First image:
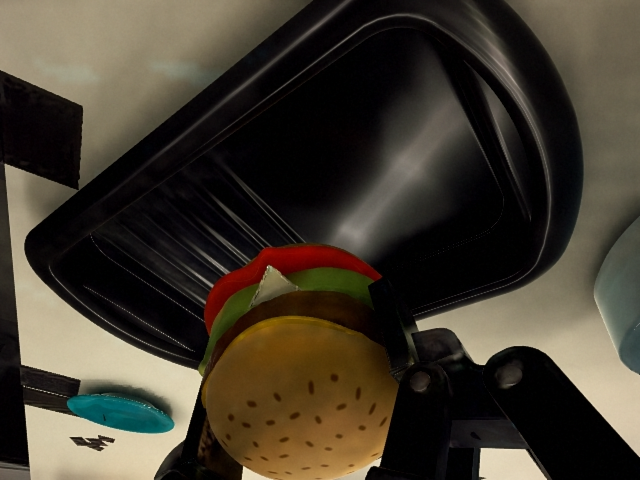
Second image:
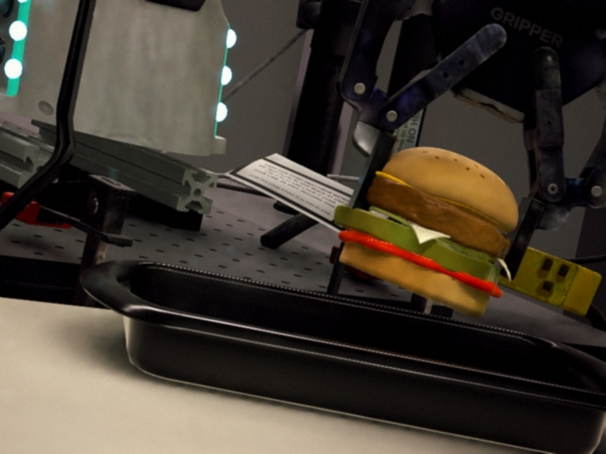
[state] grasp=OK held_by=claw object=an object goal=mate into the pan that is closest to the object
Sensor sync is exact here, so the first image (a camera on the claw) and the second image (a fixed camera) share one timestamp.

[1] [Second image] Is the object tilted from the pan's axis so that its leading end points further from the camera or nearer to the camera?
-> Nearer
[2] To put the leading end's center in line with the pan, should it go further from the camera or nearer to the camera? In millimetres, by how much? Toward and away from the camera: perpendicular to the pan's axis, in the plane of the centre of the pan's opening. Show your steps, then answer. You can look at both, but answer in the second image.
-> The second image: leading end at (408, 290), pan at (365, 325)
The first image: leading end at (307, 307), pan at (274, 269)
Let g be the gap along the axis, d the offset away from the second image's camera, and s the offset to the right in the second image
s ≈ 15.4 mm
In the second image it looks 19.3 mm out along the axis: 0.99 g + 0.14 d = 19.3
In the first image it looks 13.7 mm out along the axis: 0.75 g - 0.53 d - 0.4 s = 13.7
Solving: g = 20.7 mm, d = -8.2 mm
So: 8.2 mm further
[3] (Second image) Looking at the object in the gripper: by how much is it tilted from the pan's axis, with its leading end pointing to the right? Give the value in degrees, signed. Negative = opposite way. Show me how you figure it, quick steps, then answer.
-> Leading end at (408, 290)
50 mm back along its center line: (452, 187)
If it were straight, that would be at (433, 181)
The difference has a component of 19.7 px to the right
At about 2.25 px/mm, that's 19.7 / 2.25 = 8.8 mm
Its tail end leans asin(8.8 / 50) = 10° that way, so its leading end points to the left
So: -10
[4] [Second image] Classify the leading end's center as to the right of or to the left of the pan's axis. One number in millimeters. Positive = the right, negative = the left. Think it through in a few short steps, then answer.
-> Leading end at (408, 290), pan at (365, 325)
Gap along the axis ≈ 20.6 mm
Pushed straight in, it lands at (398, 335)
Its miss has a component of 34.5 px to the right
Scale that way ≈ 2.23 px/mm
Offset = 34.5 / 2.23 = 15.5 mm
So: +15.5
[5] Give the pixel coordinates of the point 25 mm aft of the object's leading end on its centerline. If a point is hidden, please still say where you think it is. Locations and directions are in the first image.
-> (309, 354)
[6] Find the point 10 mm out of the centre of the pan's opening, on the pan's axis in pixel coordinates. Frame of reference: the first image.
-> (271, 285)
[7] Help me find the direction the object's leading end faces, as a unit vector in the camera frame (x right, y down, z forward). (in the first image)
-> [-0.05, -0.54, 0.84]
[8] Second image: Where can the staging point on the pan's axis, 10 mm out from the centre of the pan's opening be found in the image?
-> (370, 303)
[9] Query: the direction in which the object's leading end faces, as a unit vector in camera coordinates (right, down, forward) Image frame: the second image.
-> [-0.39, 0.92, -0.01]
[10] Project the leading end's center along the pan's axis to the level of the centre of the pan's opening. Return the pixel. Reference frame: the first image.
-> (311, 272)
